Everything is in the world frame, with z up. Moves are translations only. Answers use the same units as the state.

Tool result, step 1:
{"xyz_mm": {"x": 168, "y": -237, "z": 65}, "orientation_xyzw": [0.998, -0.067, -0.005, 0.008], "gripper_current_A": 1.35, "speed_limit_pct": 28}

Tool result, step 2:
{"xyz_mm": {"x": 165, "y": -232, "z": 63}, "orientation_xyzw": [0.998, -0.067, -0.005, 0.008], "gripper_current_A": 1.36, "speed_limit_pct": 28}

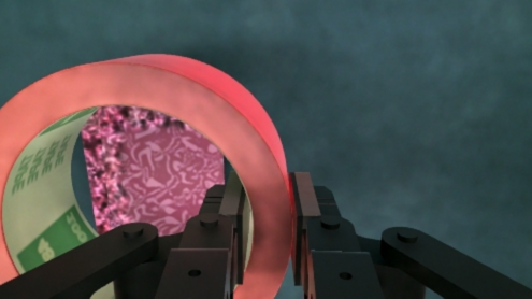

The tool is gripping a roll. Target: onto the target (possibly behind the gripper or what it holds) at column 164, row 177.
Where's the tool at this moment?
{"x": 165, "y": -232, "z": 63}
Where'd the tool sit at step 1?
{"x": 168, "y": -237, "z": 65}
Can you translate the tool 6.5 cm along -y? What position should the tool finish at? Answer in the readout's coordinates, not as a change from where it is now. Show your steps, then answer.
Now at {"x": 165, "y": -232, "z": 63}
Move by {"x": 0, "y": -65, "z": 0}
x: 165 + 0 = 165
y: -232 - 65 = -297
z: 63 + 0 = 63
Final answer: {"x": 165, "y": -297, "z": 63}
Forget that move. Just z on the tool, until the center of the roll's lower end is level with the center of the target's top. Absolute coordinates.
{"x": 165, "y": -232, "z": 34}
